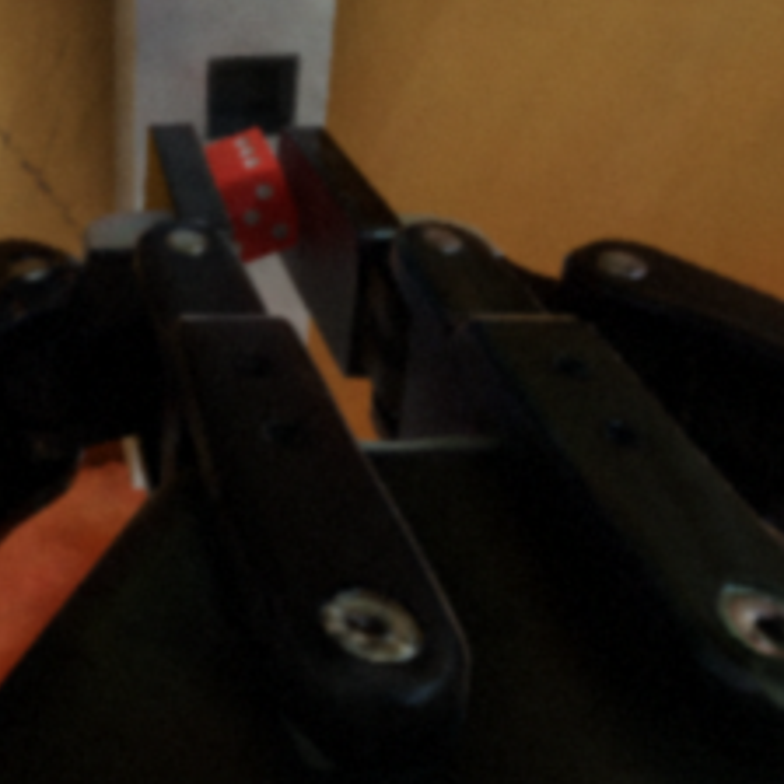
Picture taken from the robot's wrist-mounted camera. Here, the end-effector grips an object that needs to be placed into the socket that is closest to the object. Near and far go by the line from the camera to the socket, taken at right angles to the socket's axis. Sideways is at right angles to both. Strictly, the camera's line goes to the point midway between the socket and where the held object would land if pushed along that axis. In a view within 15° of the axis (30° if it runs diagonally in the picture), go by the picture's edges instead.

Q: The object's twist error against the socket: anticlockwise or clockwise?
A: The twist error is anticlockwise.
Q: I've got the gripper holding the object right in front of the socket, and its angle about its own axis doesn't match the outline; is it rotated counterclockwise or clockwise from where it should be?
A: It's rotated 20.7° counterclockwise from where it should be.
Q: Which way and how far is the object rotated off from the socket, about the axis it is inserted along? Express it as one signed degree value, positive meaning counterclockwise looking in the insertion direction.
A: +20.7°
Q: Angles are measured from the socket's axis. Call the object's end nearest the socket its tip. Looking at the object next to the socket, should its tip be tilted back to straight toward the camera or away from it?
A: Its tip should be tilted back toward the camera.
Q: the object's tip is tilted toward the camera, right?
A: no
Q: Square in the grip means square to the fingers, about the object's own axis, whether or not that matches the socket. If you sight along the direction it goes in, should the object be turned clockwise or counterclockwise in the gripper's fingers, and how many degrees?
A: Clockwise, 22.8 degrees
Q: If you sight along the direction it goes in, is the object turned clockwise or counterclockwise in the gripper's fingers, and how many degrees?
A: Counterclockwise, 22.8 degrees
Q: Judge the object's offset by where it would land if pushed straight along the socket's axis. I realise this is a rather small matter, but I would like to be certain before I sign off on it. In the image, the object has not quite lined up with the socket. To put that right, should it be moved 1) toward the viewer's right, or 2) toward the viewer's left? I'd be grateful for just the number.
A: 1
